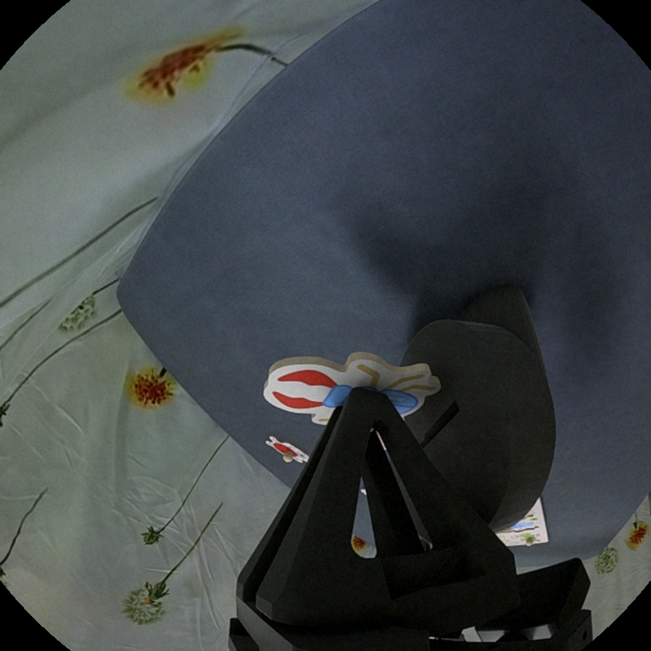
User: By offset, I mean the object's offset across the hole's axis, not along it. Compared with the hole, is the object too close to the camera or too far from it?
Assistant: Too far

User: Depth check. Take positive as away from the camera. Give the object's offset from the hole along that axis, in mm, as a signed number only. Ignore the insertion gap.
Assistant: +1.5

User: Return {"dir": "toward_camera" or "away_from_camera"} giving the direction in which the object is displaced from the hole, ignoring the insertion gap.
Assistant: {"dir": "away_from_camera"}

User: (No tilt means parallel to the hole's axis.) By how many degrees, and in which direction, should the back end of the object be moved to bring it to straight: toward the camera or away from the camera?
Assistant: 9°, away from the camera

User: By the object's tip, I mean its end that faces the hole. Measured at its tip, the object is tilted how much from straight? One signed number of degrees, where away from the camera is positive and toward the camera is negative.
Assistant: +9°

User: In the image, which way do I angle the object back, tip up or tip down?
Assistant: Tip up

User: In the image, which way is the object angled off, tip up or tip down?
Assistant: Tip down

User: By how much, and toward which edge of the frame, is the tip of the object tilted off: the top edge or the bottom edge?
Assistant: 6° toward the bottom edge

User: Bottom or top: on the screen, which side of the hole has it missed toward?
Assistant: top

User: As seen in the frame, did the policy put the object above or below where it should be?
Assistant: Above
